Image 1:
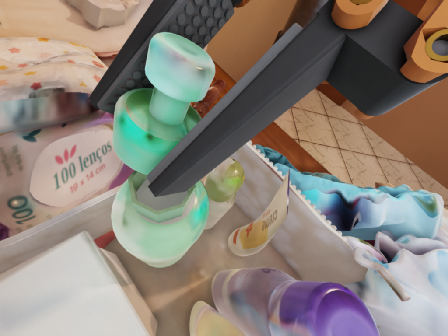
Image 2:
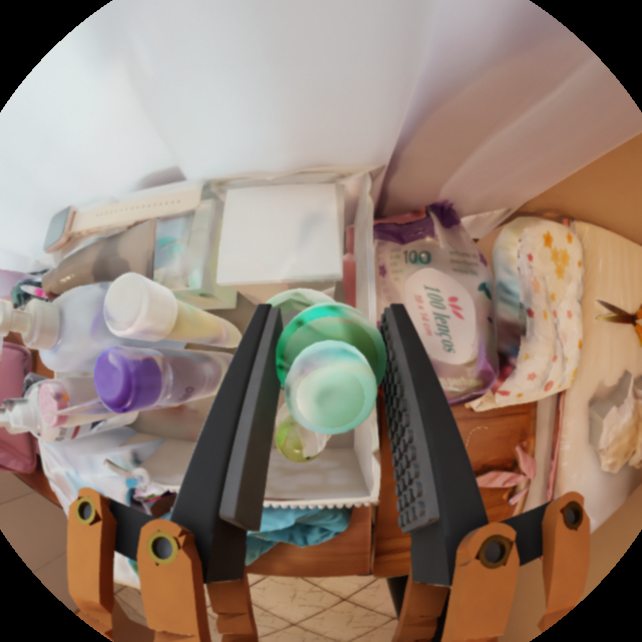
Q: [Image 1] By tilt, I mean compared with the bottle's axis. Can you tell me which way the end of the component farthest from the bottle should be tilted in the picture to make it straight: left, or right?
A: Left

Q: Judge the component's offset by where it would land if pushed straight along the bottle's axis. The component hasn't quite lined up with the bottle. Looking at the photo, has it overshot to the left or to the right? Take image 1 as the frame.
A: It has overshot to the left.

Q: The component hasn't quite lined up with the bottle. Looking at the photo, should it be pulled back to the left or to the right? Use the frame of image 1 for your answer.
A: It should be pulled back to the right.

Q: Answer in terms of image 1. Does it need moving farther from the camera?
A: No.

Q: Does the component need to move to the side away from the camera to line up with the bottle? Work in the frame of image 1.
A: No

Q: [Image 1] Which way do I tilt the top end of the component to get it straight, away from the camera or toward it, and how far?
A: Toward the camera, 6 degrees

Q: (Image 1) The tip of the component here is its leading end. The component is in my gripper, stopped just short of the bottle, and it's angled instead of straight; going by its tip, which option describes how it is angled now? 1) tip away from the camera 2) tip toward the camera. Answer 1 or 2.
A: 2
